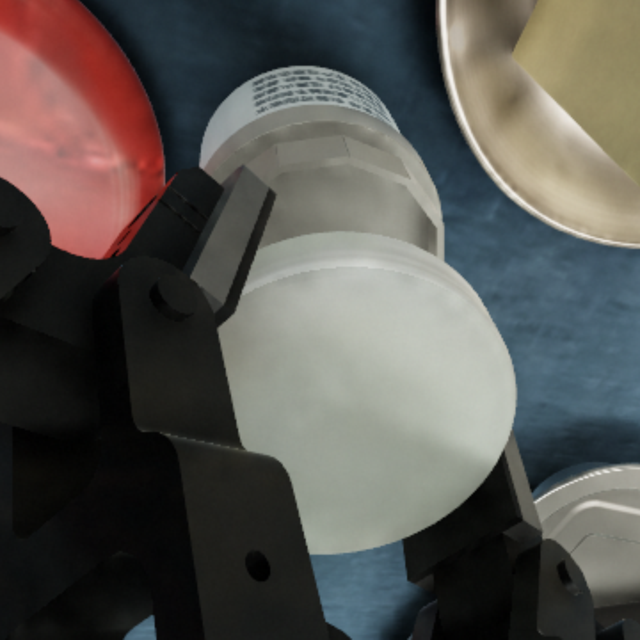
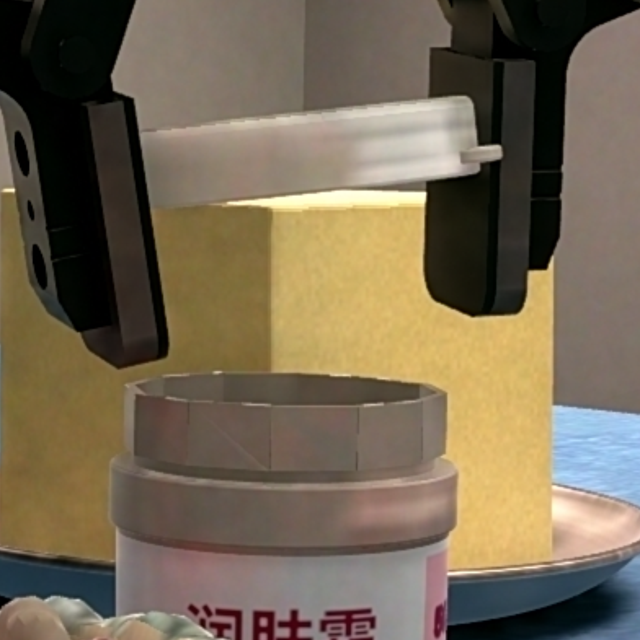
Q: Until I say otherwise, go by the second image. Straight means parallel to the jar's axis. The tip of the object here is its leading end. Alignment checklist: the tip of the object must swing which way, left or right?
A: left
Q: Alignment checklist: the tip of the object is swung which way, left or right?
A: right
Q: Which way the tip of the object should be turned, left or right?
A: It should be turned to the left.
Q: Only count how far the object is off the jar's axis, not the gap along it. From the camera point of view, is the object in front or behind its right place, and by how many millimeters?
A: In front, 3.2 mm
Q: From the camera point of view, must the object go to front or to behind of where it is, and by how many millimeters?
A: To behind, 3.2 mm
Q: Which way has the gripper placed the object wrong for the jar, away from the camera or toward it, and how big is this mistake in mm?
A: Toward the camera, 3.2 mm.
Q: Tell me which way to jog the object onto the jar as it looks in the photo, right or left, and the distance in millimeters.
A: Left, 1.2 millimeters
